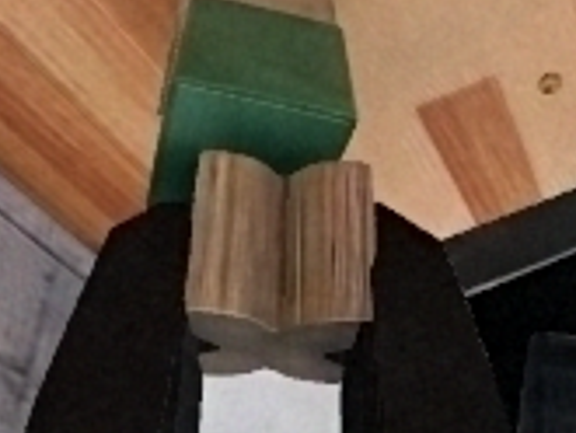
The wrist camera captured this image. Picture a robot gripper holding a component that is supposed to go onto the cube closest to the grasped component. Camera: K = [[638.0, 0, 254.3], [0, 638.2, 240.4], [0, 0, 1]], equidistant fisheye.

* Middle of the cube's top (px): (244, 170)
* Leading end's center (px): (278, 202)
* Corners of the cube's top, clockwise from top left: (169, 77), (362, 119), (303, 244), (143, 214)
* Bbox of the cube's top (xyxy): [143, 77, 362, 244]
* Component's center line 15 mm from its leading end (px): (275, 290)
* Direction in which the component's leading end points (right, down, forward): [0.06, -0.85, 0.52]
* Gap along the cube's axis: 5.8 mm
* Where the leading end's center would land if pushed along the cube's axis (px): (278, 177)
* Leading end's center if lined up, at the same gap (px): (243, 195)
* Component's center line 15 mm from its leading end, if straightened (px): (279, 280)
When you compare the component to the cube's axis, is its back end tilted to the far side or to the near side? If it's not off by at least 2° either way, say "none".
Far side
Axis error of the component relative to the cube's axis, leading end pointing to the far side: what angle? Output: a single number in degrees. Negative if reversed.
-10
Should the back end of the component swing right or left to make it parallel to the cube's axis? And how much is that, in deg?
Right, 2°
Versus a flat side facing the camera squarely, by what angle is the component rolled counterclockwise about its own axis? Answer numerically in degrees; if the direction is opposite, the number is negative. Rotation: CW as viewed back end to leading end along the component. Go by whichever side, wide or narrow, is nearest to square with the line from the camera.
-3
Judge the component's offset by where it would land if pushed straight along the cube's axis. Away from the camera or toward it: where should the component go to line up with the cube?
Toward it
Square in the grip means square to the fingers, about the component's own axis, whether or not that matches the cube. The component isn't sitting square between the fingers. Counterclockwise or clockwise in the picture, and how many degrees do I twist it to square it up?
Counterclockwise, 4°
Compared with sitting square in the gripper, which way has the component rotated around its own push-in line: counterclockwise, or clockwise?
It has rotated clockwise, by 4 degrees.
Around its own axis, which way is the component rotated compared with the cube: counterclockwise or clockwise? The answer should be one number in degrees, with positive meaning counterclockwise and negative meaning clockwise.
11
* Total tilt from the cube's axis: 10°
